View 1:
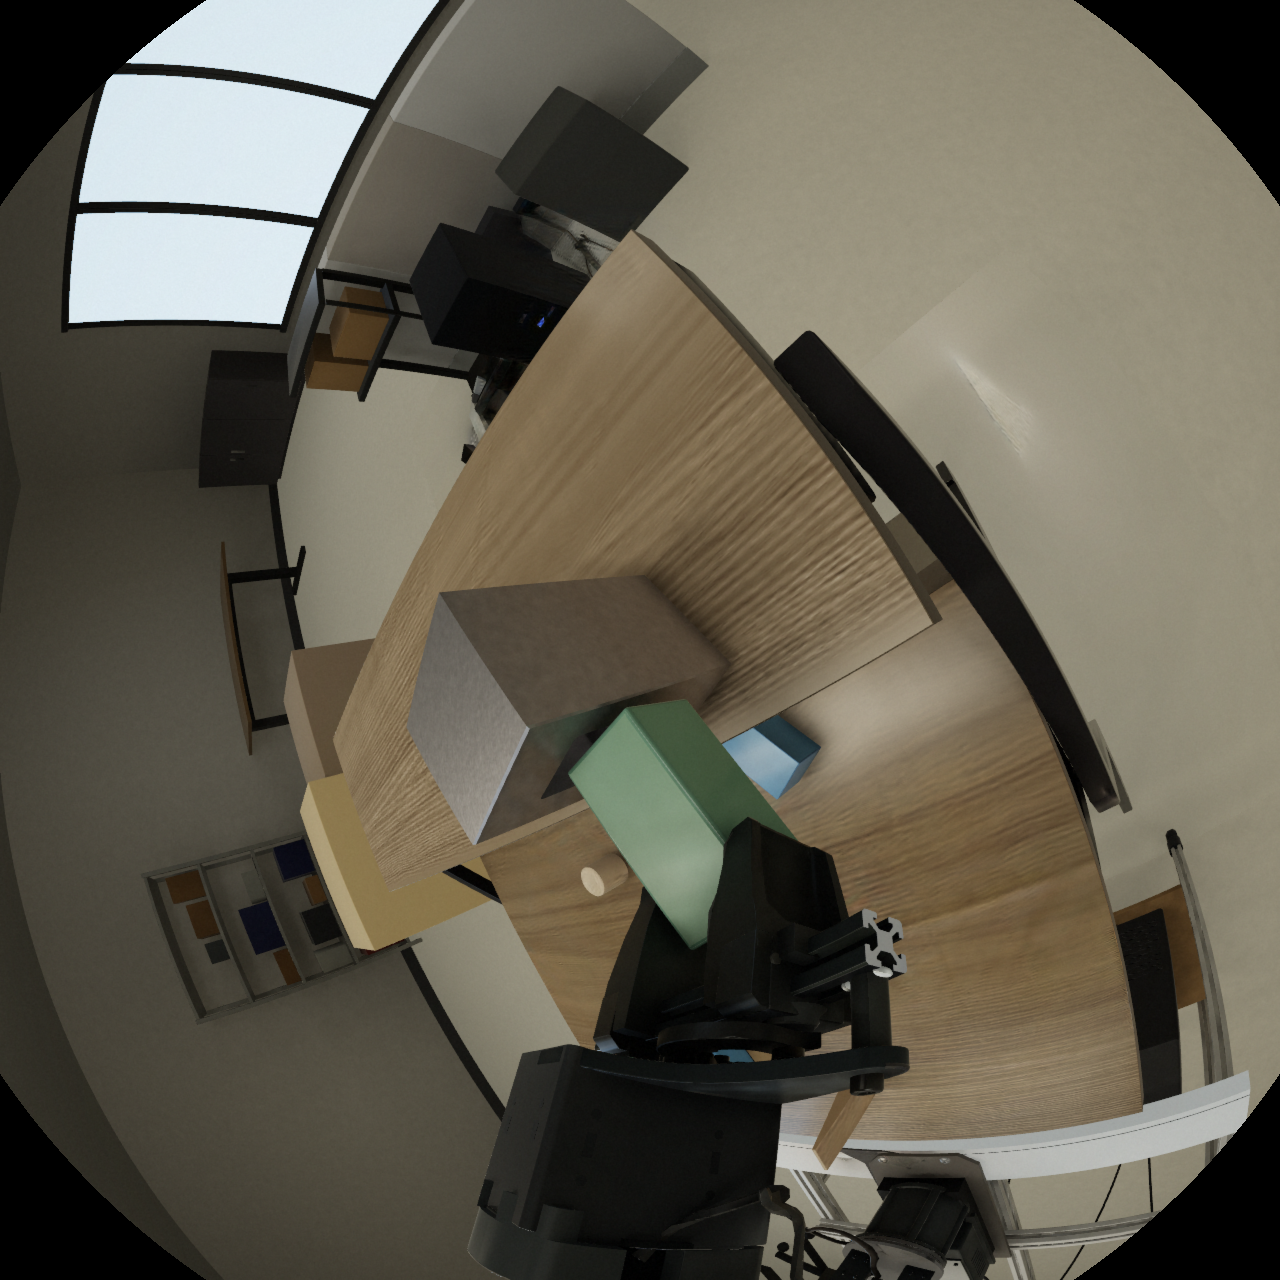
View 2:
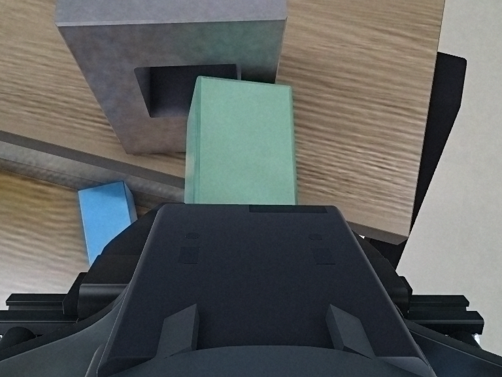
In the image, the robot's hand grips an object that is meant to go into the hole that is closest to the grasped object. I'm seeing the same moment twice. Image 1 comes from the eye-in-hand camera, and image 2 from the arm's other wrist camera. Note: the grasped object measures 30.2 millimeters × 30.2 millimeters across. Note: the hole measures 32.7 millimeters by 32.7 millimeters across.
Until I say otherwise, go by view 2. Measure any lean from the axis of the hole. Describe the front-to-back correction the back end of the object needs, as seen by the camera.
Leaning away from the camera
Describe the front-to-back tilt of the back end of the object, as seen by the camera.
Leaning toward the camera
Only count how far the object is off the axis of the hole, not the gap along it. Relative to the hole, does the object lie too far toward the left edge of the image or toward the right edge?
It lies too far toward the right edge.
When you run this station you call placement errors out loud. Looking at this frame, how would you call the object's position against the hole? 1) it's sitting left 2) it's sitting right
2
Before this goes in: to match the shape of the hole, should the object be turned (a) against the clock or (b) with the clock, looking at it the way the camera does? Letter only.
a
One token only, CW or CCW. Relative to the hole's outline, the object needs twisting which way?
CCW
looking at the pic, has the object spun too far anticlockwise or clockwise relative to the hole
clockwise
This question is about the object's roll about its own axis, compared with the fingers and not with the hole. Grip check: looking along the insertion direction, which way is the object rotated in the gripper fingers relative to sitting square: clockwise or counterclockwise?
Clockwise
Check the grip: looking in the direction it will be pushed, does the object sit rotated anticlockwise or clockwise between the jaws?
It sits rotated clockwise between the jaws.
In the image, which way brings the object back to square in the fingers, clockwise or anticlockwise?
anticlockwise
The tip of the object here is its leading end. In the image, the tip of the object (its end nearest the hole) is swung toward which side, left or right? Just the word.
right
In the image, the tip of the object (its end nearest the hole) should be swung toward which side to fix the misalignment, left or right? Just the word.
left
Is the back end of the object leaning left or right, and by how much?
Left, 3°
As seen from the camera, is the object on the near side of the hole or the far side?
far
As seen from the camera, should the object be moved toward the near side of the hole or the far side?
near
